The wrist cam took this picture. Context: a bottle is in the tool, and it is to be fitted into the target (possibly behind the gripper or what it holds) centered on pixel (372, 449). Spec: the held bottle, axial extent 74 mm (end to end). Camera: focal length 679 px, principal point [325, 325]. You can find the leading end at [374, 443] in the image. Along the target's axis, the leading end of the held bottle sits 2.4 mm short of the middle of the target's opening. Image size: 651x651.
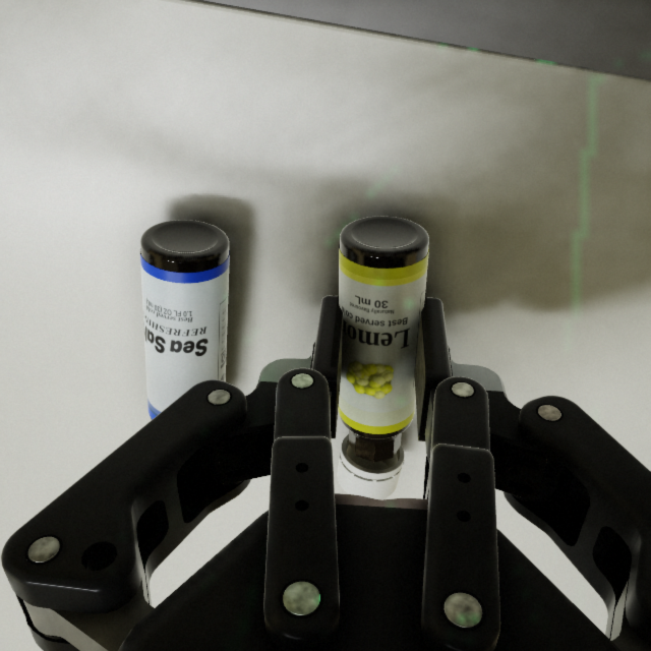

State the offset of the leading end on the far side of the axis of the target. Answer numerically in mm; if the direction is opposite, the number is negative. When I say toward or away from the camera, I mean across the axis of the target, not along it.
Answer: +0.5
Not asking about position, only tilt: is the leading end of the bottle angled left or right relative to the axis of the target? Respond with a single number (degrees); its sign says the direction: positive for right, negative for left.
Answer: +7
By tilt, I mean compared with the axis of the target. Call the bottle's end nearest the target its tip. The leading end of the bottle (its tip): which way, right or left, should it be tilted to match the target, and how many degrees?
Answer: Left, 7°
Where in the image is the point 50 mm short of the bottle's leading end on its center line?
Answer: [380, 312]
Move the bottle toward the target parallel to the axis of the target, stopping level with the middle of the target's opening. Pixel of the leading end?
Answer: [373, 448]
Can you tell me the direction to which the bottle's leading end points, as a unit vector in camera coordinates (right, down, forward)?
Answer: [0.01, 0.83, 0.55]
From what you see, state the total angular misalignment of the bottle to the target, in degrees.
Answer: 7°
